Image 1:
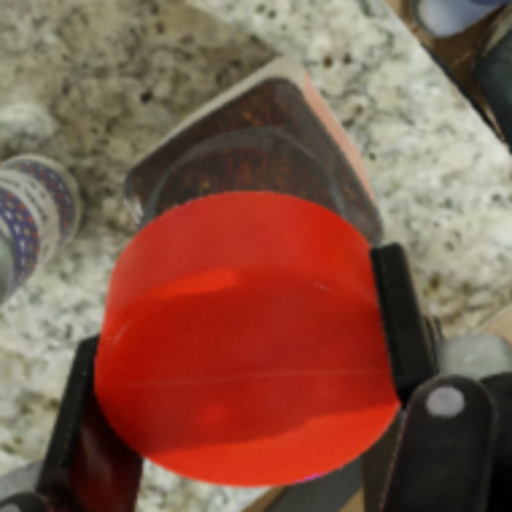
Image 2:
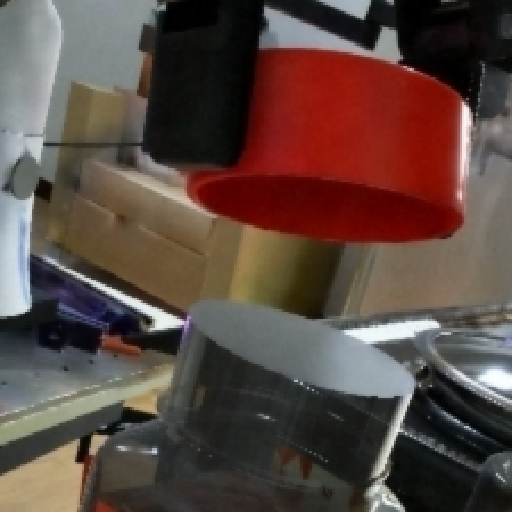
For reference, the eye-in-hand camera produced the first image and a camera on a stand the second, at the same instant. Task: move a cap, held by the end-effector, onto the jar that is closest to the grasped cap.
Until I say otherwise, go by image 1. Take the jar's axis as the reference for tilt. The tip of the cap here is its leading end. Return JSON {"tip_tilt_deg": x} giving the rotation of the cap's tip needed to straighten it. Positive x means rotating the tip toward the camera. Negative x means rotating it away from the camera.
{"tip_tilt_deg": -21}
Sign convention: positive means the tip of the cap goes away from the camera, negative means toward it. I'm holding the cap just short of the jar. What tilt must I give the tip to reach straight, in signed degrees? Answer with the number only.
21
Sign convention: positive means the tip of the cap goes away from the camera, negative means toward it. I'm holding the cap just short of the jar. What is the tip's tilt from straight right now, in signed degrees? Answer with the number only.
-21
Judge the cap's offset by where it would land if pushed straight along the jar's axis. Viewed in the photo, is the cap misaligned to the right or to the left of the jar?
Right
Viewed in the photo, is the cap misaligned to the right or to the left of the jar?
Right
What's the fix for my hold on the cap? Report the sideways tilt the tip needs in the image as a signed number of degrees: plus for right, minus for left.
9°
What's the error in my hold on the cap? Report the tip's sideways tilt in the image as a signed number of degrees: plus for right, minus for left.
-9°
